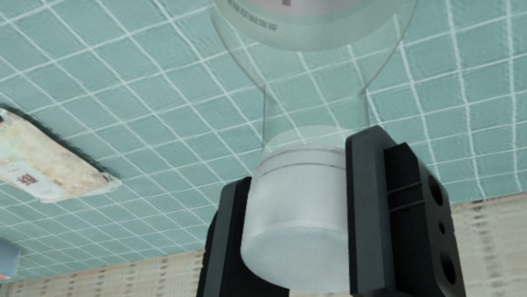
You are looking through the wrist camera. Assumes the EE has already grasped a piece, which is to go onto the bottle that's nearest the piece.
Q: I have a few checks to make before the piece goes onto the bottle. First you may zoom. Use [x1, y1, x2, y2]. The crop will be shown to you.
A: [230, 60, 440, 270]
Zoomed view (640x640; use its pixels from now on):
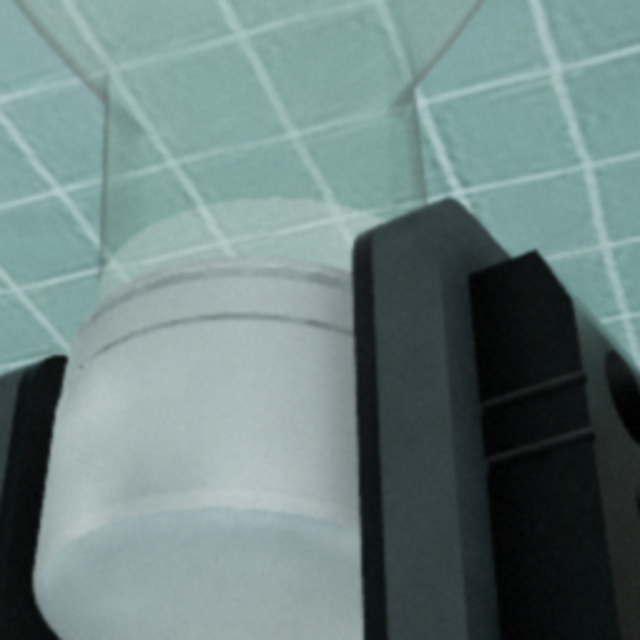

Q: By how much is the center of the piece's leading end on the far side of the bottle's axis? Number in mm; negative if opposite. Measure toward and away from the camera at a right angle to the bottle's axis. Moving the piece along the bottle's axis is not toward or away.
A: 5.7

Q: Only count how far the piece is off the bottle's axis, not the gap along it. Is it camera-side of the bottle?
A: No.

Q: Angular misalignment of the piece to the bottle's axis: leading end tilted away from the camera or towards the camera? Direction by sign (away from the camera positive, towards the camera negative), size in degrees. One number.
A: 6.5
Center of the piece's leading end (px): (261, 380)
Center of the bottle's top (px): (265, 296)
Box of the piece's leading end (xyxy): [69, 254, 459, 484]
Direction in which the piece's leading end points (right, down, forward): [0.12, -0.77, 0.63]
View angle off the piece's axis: 54.4°
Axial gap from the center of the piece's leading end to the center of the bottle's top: 4.2 mm
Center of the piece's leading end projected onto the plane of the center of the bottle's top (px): (259, 335)
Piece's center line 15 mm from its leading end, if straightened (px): (267, 558)
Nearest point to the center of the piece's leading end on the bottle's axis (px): (267, 343)
